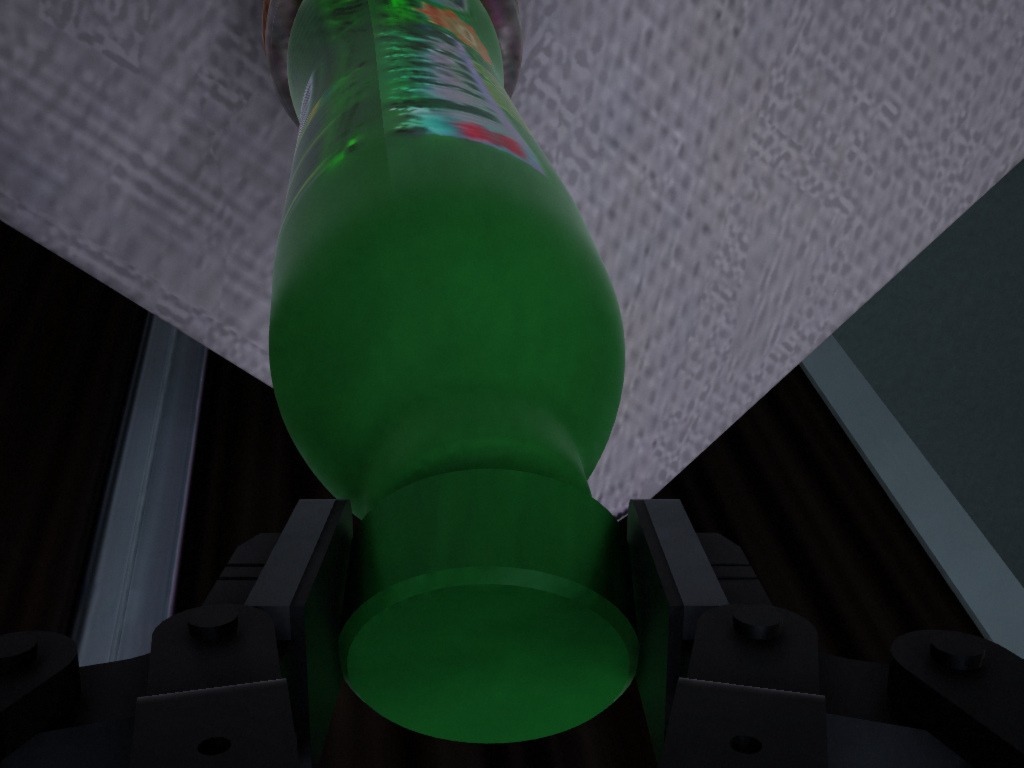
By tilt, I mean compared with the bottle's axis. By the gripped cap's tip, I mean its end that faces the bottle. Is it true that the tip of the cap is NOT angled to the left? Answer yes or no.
yes
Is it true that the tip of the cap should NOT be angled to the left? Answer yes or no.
no
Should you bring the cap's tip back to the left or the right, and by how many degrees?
The left, 9°
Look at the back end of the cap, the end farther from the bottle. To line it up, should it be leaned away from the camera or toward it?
Toward it
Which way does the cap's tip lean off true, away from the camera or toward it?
Toward
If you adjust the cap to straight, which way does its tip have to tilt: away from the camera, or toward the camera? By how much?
Away from the camera, 8 degrees
